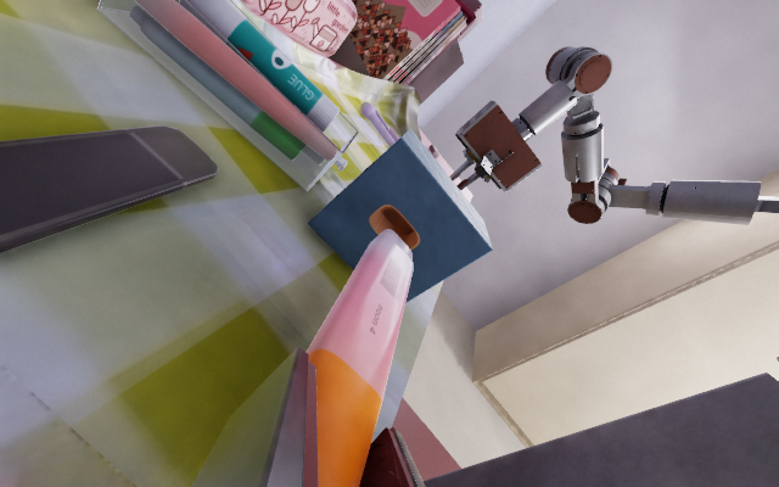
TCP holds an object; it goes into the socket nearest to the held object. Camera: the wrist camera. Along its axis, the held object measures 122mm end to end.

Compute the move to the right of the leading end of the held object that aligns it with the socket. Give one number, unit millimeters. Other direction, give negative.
-3.5

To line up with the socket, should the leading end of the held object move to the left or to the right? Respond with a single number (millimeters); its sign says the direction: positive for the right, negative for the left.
-3.5

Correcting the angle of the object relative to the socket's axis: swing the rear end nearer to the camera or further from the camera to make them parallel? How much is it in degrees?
1 degree nearer

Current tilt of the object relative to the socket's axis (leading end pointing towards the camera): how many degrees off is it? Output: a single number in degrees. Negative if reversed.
1

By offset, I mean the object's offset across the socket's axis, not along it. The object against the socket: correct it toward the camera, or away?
away

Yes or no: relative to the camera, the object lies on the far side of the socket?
No

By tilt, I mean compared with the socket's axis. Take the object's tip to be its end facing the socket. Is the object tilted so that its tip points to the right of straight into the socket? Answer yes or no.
yes

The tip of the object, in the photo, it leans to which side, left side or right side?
right

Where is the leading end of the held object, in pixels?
(395, 245)

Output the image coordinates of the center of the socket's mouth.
(394, 230)

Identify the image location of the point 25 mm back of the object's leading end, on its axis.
(386, 270)

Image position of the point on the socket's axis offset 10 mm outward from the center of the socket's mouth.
(392, 237)

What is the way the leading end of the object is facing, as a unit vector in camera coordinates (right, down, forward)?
[0.20, -0.45, 0.87]

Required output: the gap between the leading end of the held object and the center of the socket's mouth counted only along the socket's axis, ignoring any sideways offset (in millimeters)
27.7

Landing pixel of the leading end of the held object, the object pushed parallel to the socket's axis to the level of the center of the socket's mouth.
(402, 225)

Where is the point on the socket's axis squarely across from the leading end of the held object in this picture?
(387, 250)

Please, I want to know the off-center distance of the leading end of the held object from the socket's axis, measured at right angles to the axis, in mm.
6.0
